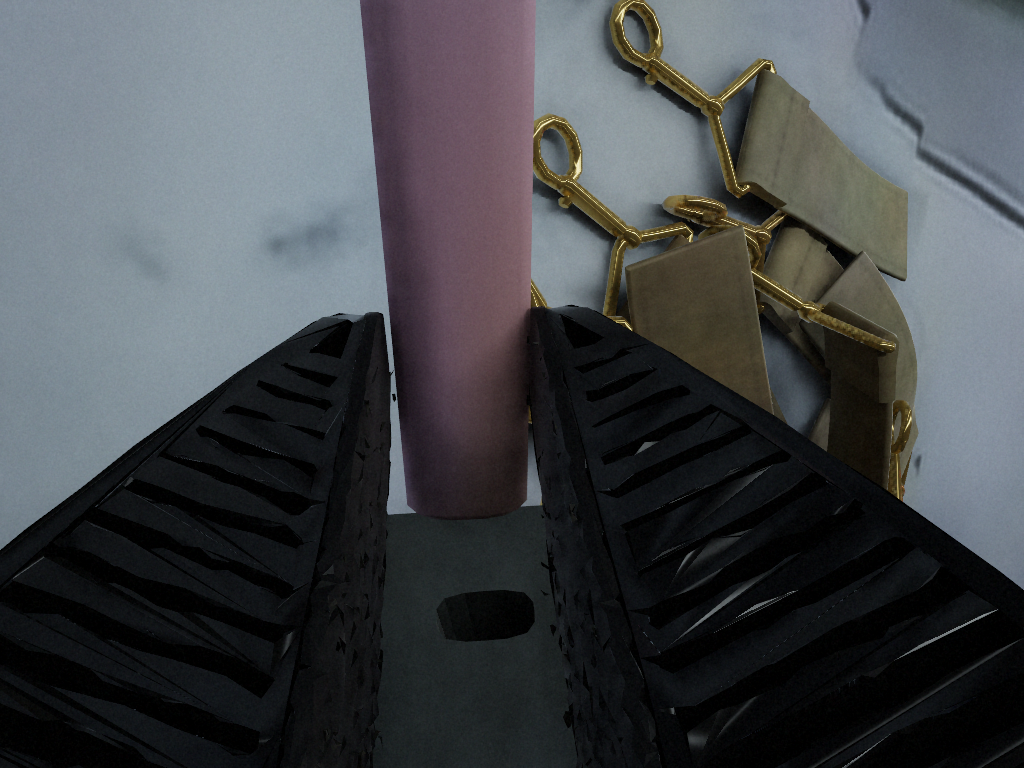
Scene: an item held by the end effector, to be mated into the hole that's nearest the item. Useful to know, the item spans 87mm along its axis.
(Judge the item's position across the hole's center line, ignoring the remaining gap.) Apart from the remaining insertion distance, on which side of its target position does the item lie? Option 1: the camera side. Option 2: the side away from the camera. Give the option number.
2
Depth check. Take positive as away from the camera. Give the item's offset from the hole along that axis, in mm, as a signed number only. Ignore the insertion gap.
+1
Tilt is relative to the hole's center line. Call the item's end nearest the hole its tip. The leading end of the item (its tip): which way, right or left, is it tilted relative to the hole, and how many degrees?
Left, 6°
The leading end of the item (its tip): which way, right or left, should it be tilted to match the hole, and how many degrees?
Right, 6°
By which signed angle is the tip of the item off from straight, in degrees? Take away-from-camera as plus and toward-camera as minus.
-19°
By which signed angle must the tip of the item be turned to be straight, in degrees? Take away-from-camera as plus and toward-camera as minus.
+19°
